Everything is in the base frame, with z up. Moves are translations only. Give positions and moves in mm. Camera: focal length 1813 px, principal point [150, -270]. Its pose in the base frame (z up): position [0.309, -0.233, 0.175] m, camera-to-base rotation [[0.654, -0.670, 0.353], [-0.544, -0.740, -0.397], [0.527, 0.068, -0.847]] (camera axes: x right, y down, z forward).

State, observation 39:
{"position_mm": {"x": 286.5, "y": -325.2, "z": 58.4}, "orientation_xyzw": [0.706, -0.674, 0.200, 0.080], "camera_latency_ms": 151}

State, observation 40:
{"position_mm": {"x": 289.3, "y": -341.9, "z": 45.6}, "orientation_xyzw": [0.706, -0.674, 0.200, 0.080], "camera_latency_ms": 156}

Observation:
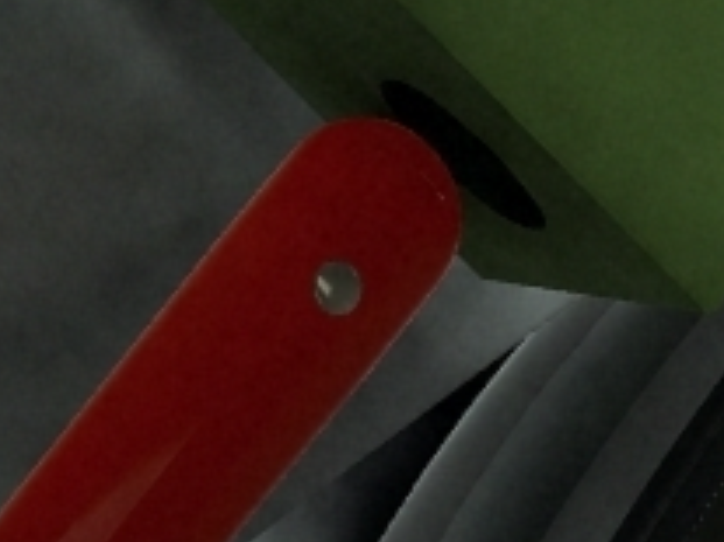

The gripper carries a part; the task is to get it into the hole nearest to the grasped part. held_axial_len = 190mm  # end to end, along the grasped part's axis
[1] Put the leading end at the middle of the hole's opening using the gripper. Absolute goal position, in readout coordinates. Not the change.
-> {"x": 289.7, "y": -341.7, "z": 50.6}
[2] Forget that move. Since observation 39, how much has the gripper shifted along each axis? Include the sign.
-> {"x": 2.8, "y": -16.7, "z": -12.8}
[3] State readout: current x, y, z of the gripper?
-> {"x": 289.3, "y": -341.9, "z": 45.6}
